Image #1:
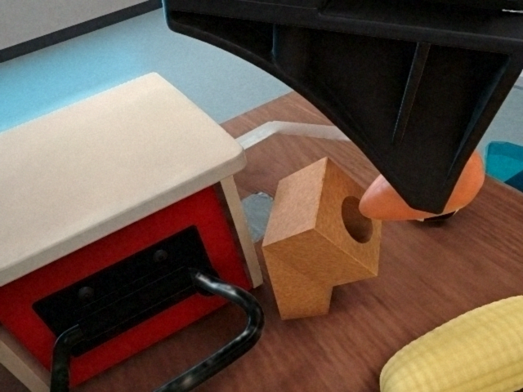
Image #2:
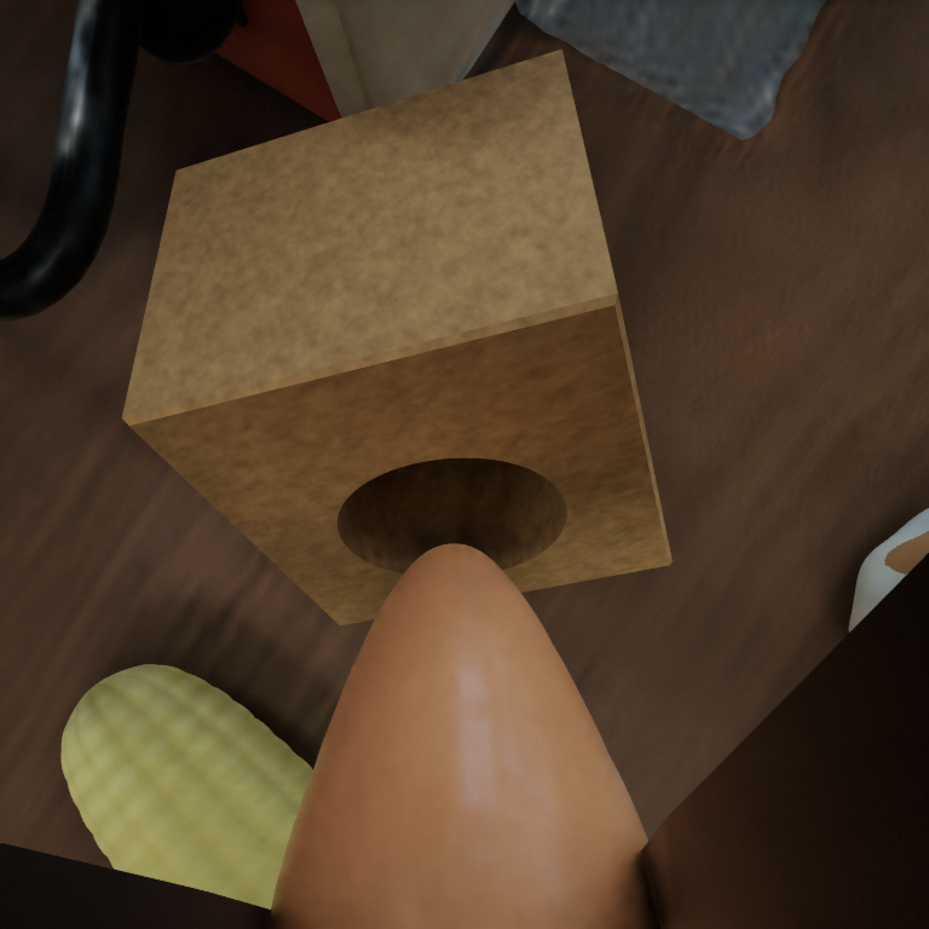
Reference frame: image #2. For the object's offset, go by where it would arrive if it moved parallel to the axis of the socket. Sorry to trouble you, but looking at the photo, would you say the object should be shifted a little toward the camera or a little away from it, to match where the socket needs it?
away

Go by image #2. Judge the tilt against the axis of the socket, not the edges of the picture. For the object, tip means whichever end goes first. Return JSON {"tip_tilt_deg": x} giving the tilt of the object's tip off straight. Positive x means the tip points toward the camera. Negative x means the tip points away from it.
{"tip_tilt_deg": -4}

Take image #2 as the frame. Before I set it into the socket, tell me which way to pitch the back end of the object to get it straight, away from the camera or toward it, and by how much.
Away from the camera by 4°
